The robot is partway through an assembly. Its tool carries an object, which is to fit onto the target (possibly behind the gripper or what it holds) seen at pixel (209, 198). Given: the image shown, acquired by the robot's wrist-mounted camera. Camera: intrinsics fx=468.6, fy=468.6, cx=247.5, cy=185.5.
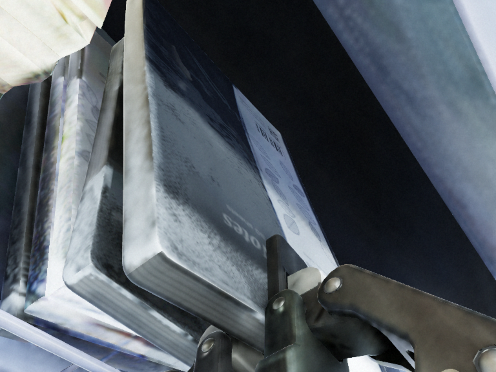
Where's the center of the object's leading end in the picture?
[232, 180]
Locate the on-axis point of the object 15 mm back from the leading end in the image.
[255, 163]
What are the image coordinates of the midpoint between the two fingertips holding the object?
[268, 264]
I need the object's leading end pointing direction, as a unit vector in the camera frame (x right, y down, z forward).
[-0.78, 0.56, 0.27]
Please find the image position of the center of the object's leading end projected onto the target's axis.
[243, 174]
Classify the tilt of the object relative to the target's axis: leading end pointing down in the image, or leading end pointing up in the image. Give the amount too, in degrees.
Down, 1 deg
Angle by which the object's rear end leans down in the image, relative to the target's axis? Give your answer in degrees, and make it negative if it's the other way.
-1
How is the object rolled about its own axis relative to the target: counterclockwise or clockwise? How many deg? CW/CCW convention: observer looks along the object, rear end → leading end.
Counterclockwise, 4 deg
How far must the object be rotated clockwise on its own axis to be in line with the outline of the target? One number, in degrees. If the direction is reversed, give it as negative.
4
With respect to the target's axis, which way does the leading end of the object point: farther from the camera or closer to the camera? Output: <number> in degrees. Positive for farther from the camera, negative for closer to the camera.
0
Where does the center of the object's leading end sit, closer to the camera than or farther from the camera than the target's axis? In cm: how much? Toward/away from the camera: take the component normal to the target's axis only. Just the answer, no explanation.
Closer, 2.38 cm
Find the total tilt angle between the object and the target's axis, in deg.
1 deg
